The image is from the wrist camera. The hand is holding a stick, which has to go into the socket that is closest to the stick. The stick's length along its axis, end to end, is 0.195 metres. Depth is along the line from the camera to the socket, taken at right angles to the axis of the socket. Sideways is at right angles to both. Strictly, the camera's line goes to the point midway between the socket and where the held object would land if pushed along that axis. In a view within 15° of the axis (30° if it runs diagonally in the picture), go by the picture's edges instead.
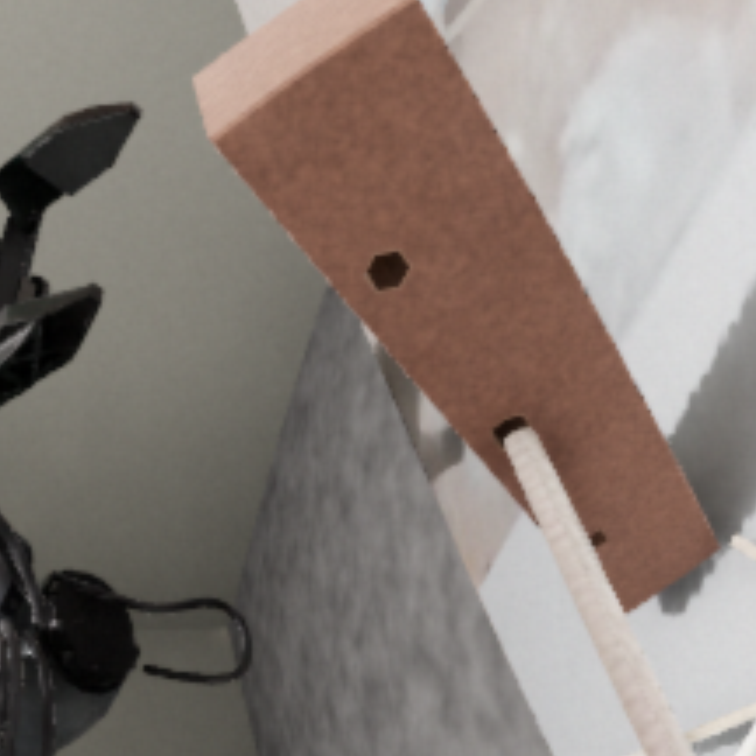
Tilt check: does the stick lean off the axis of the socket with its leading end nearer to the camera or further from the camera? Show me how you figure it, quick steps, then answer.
If it were straight, the stick would be seen about 46° from end-on
It's seen about 41° from end-on
Its tail end leans 46 - 41 = 5° nearer to the camera, so its leading end points further from the camera
Answer: Further

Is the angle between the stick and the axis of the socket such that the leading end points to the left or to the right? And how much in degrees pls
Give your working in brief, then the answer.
Leading end at (522, 442)
50 mm back along its center line: (615, 645)
If it were straight, that would be at (653, 642)
The difference has a component of 33.1 px to the left
At about 6.67 px/mm, that's 33.1 / 6.67 = 5.0 mm
Its tail end leans asin(5.0 / 50) = 6° that way, so its leading end points to the right
Answer: Right, 6°

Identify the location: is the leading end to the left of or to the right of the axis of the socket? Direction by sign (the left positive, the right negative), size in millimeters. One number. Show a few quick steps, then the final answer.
Leading end at (522, 442), socket at (512, 432)
Gap along the axis ≈ 3.9 mm
Pushed straight in, it lands at (513, 430)
Its miss has a component of 2.5 px to the right
Scale that way ≈ 5.23 px/mm
Offset = 2.5 / 5.23 = 0.5 mm
Answer: -0.5
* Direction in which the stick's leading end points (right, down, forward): [-0.30, -0.65, 0.70]
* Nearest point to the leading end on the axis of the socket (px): (520, 444)
